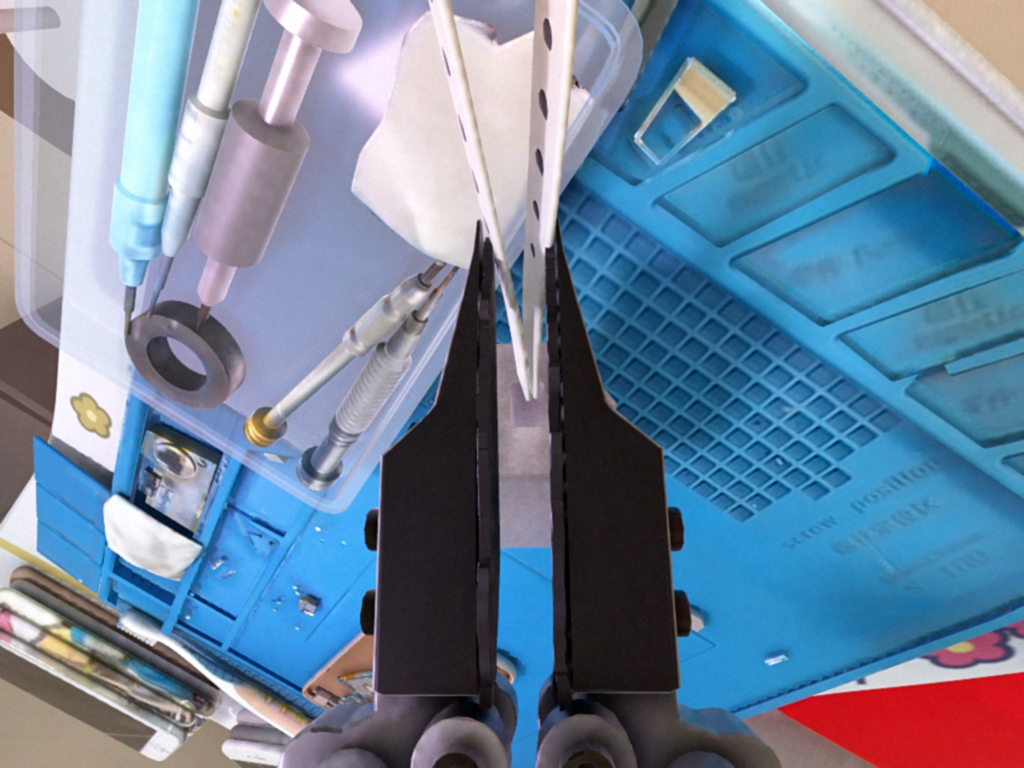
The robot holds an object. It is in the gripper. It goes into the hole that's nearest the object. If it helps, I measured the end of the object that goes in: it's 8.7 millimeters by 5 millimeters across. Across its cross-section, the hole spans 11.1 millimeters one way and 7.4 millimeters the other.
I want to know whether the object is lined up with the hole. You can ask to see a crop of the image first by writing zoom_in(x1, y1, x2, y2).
zoom_in(400, 260, 620, 480)
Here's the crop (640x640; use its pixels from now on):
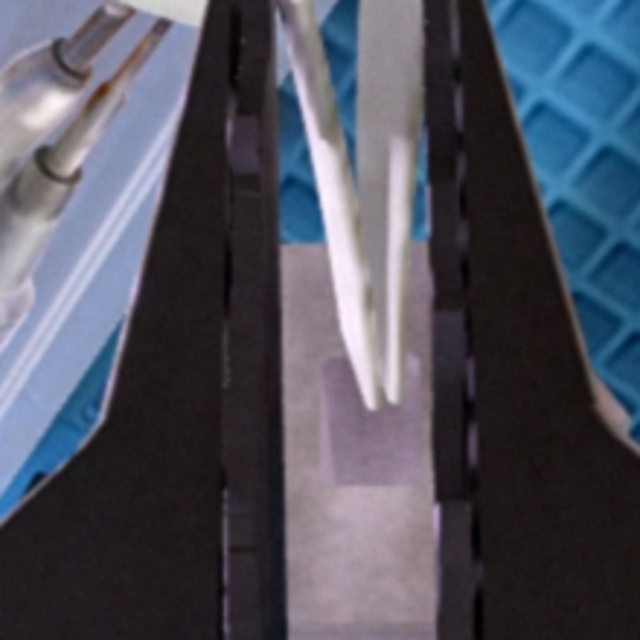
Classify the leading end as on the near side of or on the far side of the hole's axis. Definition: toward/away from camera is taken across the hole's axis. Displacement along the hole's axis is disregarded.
far side
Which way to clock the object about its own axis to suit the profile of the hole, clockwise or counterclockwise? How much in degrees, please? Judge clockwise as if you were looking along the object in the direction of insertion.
clockwise, 16°
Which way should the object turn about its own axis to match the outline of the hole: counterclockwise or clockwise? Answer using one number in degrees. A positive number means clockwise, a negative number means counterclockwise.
16
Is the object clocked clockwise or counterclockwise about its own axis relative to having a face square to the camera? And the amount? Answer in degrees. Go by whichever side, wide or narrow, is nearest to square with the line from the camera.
counterclockwise, 13°
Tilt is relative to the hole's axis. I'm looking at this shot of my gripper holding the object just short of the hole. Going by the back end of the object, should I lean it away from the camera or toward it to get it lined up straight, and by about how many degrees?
Away from the camera, 4°
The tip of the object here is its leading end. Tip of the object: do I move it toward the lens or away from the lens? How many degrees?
Toward the lens, 4°
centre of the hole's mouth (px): [370, 419]
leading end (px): [372, 362]
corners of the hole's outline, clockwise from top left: [321, 356], [420, 354], [422, 485], [319, 486]
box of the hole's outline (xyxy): [319, 354, 422, 486]
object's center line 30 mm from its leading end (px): [356, 117]
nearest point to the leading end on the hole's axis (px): [369, 400]
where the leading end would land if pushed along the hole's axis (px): [374, 382]
